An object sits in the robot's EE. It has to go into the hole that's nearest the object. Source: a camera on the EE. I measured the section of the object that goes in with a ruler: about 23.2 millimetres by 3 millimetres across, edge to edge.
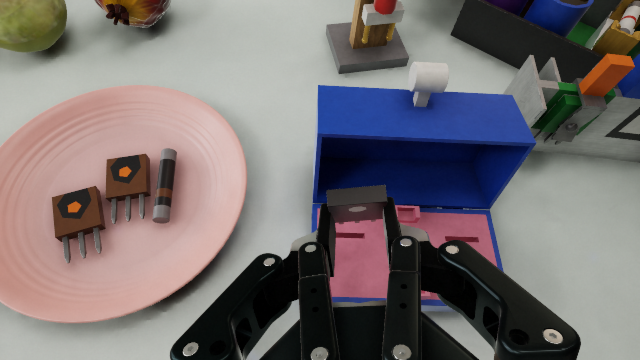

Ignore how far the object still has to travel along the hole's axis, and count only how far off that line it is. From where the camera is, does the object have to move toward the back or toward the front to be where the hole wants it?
back
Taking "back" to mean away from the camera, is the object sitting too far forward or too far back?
too far forward
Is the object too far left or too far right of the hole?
right
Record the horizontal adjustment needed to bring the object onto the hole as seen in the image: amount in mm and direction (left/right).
3.2 mm left
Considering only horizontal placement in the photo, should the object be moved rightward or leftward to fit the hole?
It should be moved leftward.
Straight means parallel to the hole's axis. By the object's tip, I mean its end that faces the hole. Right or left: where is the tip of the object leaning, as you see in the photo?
right
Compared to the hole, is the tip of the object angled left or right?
Right.
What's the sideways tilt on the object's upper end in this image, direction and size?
Left, 5°
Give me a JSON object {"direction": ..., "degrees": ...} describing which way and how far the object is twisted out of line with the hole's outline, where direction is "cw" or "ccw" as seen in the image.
{"direction": "ccw", "degrees": 4}
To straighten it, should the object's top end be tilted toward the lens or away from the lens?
Away from the lens, 11 degrees.
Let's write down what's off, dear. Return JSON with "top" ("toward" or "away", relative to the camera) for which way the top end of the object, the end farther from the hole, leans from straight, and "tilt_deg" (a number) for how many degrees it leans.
{"top": "toward", "tilt_deg": 11}
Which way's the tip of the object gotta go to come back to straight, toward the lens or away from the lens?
Toward
